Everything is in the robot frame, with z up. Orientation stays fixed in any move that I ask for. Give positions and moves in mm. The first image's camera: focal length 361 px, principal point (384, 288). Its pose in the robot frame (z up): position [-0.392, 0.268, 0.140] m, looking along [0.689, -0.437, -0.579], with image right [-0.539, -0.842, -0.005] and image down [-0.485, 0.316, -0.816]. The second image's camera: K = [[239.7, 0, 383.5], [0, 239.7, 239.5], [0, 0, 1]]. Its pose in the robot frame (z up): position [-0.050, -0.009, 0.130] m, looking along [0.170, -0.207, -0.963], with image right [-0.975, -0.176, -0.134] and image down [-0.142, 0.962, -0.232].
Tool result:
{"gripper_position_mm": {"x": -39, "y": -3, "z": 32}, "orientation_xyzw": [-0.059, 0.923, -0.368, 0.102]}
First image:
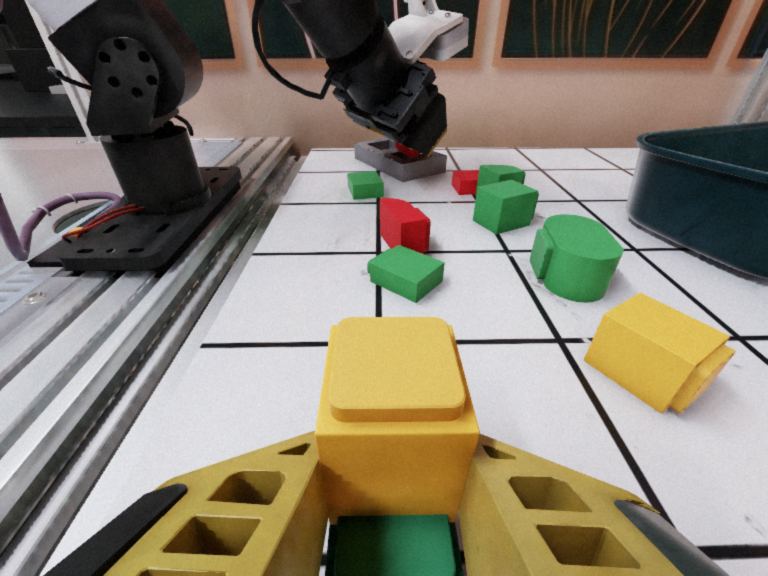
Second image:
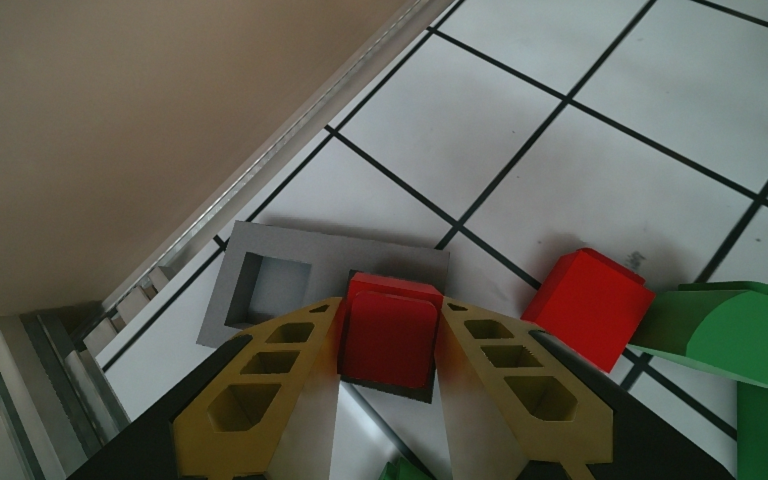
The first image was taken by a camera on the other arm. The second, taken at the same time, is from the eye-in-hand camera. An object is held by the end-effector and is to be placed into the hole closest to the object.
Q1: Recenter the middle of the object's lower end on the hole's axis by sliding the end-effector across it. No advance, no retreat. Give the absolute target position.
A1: {"x": -35, "y": -2, "z": 32}
